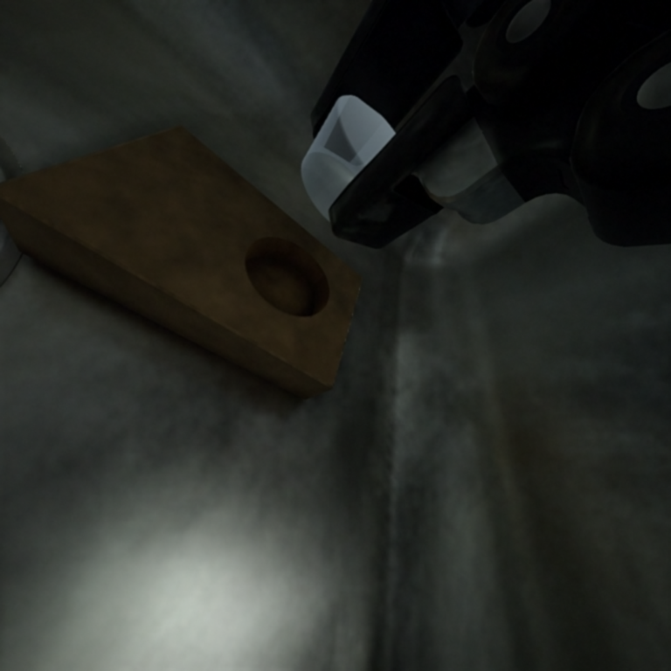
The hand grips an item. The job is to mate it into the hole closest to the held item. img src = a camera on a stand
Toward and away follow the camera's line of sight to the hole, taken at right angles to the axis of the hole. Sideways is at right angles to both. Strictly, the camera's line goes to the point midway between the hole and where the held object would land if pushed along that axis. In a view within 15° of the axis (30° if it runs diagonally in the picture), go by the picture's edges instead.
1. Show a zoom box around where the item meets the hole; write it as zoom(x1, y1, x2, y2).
zoom(180, 70, 430, 320)
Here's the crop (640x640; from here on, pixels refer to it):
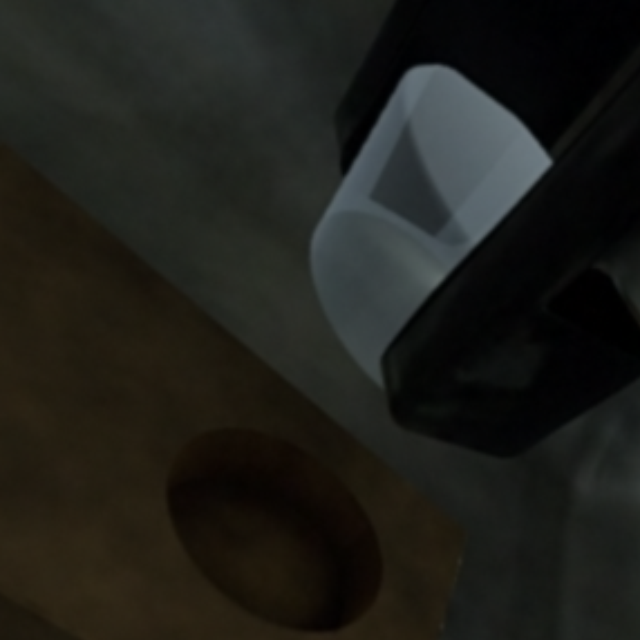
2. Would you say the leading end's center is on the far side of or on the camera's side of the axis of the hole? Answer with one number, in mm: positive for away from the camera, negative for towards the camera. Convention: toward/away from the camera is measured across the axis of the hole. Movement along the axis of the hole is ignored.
21
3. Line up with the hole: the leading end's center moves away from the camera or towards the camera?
towards
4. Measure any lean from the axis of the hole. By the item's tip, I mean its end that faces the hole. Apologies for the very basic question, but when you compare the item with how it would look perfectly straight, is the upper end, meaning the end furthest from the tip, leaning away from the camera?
No
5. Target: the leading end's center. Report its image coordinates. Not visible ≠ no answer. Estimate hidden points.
[414, 318]
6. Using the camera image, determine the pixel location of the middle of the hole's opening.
[286, 526]
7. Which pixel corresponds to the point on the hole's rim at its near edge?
[231, 600]
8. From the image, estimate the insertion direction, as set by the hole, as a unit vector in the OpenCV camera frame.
[-0.59, 0.39, 0.71]
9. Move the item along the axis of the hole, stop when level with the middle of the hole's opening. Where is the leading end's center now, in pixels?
[327, 435]
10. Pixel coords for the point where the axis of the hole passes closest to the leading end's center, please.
[380, 408]
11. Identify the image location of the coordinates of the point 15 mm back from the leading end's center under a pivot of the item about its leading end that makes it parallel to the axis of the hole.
[497, 207]
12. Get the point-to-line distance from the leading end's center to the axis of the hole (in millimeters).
22 mm
